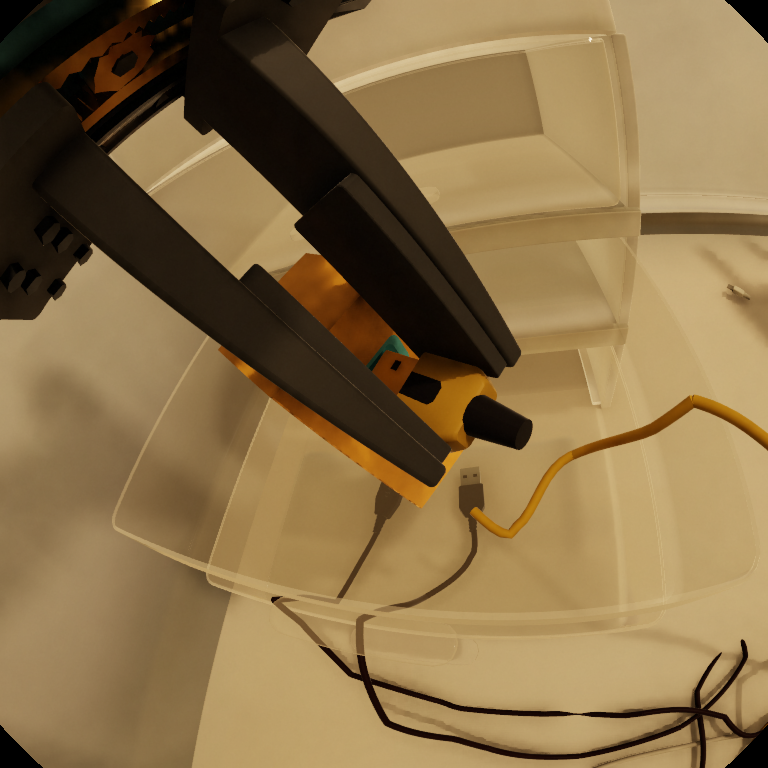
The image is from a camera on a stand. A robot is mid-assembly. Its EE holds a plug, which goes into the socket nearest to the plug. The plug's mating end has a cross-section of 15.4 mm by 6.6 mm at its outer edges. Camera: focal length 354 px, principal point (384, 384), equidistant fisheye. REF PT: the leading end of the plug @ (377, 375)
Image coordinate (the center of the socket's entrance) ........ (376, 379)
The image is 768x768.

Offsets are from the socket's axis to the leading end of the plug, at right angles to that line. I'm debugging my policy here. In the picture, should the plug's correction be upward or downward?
Downward
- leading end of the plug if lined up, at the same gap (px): (383, 383)
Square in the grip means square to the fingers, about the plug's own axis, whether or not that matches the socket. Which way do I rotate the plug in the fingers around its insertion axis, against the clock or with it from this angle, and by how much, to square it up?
With the clock, 6°
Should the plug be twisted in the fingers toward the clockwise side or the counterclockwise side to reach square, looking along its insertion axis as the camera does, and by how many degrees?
the clockwise side, 6 degrees
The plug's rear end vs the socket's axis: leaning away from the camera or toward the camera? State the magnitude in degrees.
toward, 9 degrees
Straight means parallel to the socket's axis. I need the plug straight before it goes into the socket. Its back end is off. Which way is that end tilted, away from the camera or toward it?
Toward the camera.
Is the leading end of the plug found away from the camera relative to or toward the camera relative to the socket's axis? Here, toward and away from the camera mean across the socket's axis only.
toward
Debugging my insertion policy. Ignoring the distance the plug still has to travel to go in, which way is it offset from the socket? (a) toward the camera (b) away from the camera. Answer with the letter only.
a
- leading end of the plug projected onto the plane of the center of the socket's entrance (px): (370, 371)
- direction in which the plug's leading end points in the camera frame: [-0.60, -0.26, 0.75]
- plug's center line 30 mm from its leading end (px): (480, 417)
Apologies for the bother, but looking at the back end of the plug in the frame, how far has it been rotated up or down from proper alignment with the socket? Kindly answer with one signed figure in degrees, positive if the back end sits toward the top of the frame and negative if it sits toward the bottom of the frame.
+3°
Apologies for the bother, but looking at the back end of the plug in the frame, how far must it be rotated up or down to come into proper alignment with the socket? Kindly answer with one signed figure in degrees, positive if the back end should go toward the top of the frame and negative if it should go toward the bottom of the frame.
-3°
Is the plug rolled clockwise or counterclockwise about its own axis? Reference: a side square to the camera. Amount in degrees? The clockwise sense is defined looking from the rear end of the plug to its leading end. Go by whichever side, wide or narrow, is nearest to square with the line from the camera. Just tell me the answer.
clockwise, 14 degrees
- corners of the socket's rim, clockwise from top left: (390, 340), (405, 362), (362, 417), (343, 399)
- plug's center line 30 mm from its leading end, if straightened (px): (487, 431)
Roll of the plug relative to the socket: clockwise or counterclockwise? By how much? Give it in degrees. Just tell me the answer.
counterclockwise, 7 degrees
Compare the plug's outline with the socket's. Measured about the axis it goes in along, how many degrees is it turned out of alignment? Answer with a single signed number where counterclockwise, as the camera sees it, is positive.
+7 degrees
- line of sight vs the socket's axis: 49 degrees
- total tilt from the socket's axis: 10 degrees
